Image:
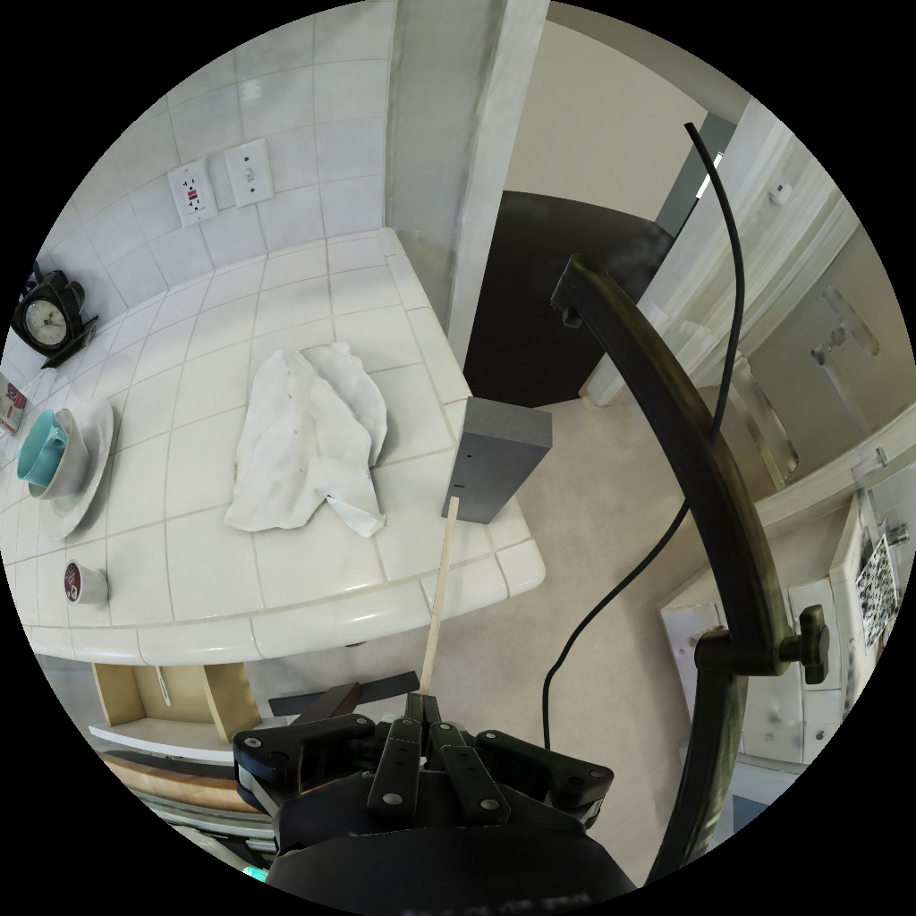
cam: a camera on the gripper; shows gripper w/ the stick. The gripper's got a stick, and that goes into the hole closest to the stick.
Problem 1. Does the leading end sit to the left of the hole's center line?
Yes
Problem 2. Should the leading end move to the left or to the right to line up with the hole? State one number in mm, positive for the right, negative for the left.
1.6
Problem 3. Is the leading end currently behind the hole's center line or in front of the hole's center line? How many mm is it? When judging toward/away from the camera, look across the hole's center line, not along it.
In front, 9.0 mm
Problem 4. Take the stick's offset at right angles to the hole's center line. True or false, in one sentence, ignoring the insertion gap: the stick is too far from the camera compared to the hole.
False, it is not too far from the camera.
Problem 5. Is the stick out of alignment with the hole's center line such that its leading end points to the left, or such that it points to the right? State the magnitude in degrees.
Right, 1°
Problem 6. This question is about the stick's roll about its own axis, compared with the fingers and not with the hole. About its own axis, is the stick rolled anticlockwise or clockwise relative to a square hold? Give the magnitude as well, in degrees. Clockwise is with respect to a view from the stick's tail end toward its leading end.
Hard to tell from this view: probably between 37° clockwise and 16° anticlockwise. A closer look or another angle would help.
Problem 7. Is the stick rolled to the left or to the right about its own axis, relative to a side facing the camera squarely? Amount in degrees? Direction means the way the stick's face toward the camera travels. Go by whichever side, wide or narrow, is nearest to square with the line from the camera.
Hard to tell from this view: probably between 25° left and 28° right. A closer look or another angle would help.
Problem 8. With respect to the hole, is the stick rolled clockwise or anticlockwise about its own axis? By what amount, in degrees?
Unclear from this view: probably between 21° clockwise and 32° anticlockwise. I'd look again from closer, or from another side.
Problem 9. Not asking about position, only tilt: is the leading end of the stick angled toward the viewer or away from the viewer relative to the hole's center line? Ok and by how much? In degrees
Toward, 1°
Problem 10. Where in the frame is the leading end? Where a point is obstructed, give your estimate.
[455, 497]
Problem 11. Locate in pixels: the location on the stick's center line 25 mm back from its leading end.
[448, 537]
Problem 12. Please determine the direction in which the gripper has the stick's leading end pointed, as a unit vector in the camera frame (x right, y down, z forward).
[0.15, -0.89, 0.43]
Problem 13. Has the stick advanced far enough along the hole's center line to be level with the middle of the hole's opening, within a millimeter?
No
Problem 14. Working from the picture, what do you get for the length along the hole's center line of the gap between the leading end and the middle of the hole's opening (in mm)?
10.9 mm
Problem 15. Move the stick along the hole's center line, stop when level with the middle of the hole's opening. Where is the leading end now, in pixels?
[457, 480]
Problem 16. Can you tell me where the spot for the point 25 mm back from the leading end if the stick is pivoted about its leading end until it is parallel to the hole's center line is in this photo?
[448, 537]
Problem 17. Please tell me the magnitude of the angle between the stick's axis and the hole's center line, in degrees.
1°
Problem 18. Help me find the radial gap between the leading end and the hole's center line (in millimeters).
9.1 mm
